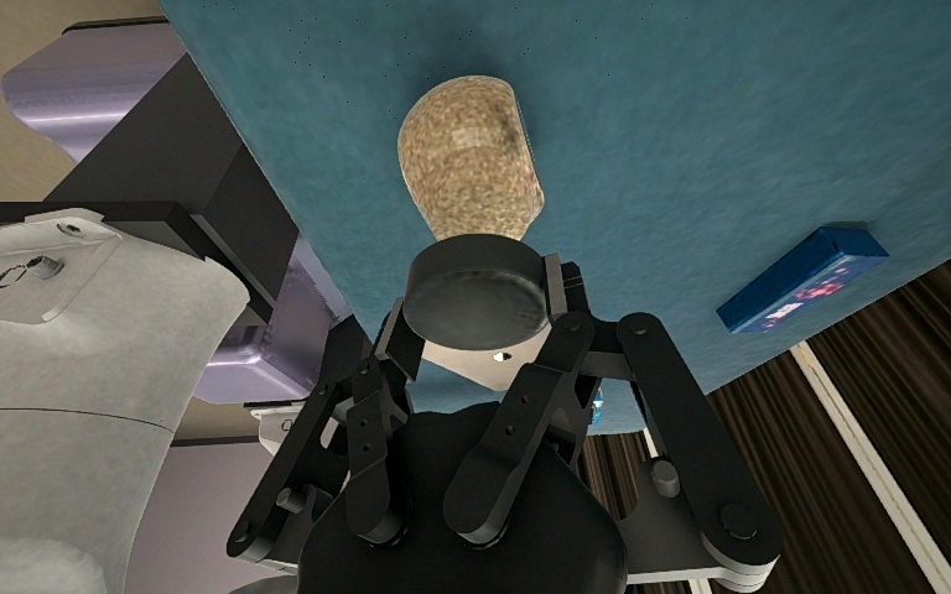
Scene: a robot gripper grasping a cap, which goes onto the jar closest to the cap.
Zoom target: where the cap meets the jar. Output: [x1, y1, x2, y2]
[400, 130, 630, 360]
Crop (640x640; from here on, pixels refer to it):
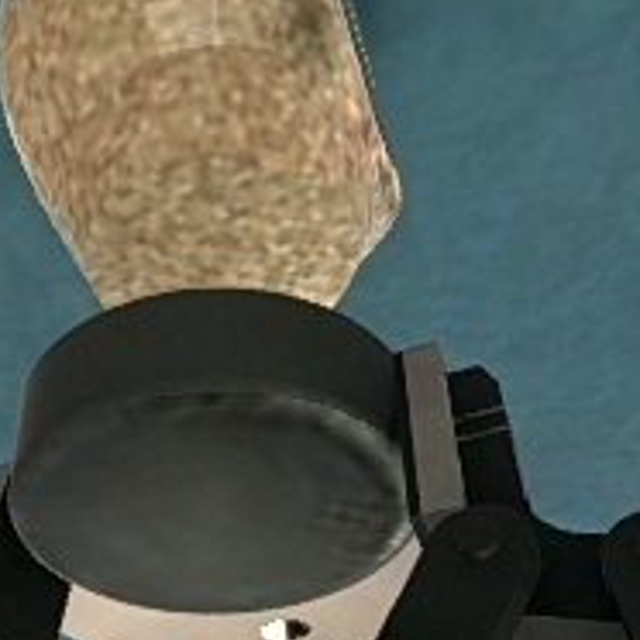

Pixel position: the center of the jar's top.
[222, 263]

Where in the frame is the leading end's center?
[216, 428]

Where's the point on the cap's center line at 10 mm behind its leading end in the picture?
[217, 477]

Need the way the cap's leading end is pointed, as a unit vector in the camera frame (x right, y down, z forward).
[-0.01, -0.81, 0.58]

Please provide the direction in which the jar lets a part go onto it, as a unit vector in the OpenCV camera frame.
[-0.04, -0.83, 0.55]

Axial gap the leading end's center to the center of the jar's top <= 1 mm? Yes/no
No

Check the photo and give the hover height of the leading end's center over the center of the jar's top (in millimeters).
43.3

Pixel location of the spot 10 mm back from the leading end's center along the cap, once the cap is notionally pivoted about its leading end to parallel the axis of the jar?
[219, 478]

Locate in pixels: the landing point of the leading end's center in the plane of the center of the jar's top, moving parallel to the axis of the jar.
[206, 247]

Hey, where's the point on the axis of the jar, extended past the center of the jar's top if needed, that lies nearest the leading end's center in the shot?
[235, 443]

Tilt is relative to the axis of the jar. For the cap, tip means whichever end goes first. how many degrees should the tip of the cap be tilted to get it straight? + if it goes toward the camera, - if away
+2°

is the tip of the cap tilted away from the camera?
yes

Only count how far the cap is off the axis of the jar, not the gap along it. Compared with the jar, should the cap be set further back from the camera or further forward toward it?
Further back

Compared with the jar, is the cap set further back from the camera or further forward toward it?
Further forward

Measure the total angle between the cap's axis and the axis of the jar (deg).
3
